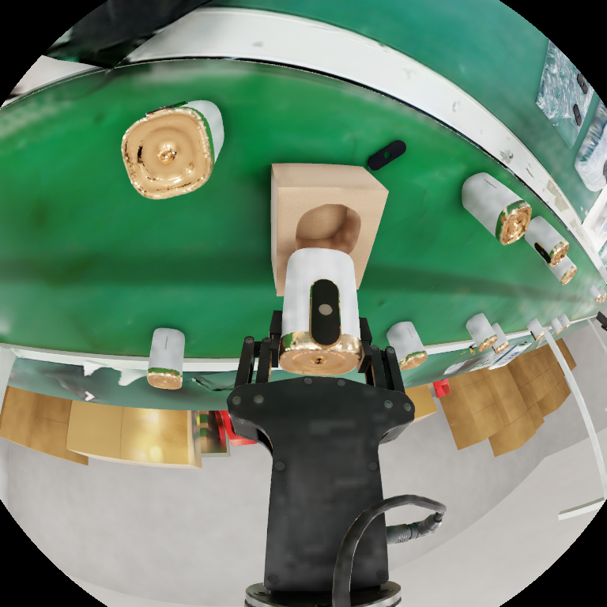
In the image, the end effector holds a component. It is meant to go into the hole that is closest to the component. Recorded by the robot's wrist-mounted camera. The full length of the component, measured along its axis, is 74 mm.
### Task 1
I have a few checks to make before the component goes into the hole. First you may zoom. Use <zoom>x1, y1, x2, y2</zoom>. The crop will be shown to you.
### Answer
<zoom>200, 140, 470, 410</zoom>
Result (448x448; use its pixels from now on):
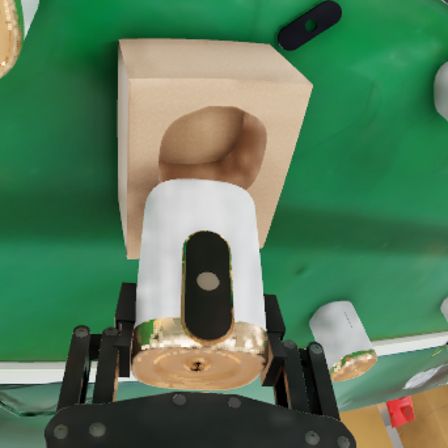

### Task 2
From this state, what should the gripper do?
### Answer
Tilt the component's back end 14 degrees to the right and 2 degrees nearer to the camera, pivoting on its leading end. Move the component 16.1 mm to the right and 12.2 mm nearer to the camera. Then push it straight in.
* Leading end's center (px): [198, 215]
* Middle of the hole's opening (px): [213, 158]
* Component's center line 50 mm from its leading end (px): [197, 313]
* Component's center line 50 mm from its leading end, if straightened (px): [227, 303]
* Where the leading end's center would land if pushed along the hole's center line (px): [189, 188]
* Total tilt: 15 degrees
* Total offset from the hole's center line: 20.2 mm
